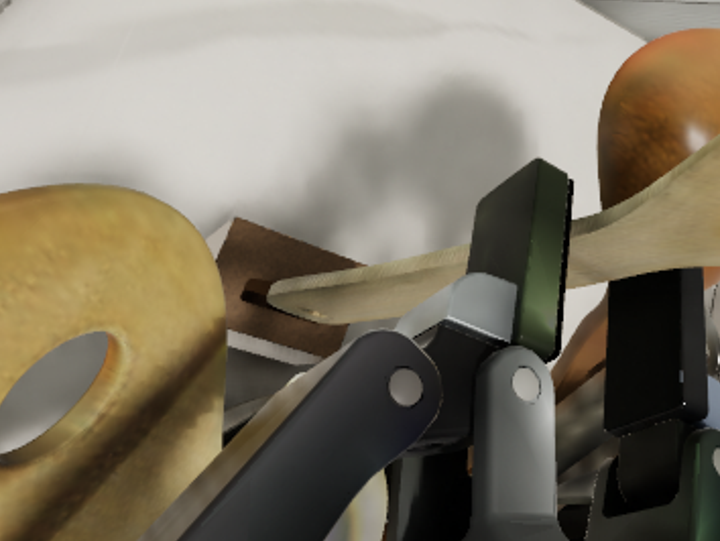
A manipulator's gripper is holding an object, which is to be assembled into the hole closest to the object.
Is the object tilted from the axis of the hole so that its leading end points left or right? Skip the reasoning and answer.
left
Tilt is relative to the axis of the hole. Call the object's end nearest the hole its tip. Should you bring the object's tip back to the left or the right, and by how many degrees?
The right, 4°
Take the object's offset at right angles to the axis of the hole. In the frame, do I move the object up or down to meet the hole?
up
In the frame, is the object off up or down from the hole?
down
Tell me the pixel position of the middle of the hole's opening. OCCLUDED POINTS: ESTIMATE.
(285, 299)
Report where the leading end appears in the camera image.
(293, 306)
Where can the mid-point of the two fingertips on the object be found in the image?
(594, 226)
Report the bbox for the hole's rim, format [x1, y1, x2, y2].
[240, 278, 325, 323]
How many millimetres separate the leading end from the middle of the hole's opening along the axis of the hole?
Can't tell exactly from this far: probably 0 to 25 mm. A closer look would settle it.
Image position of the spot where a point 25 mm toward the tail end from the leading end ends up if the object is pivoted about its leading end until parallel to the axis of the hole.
(314, 299)
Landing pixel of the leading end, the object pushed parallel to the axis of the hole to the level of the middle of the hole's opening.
(277, 310)
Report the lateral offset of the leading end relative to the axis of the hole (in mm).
5.0
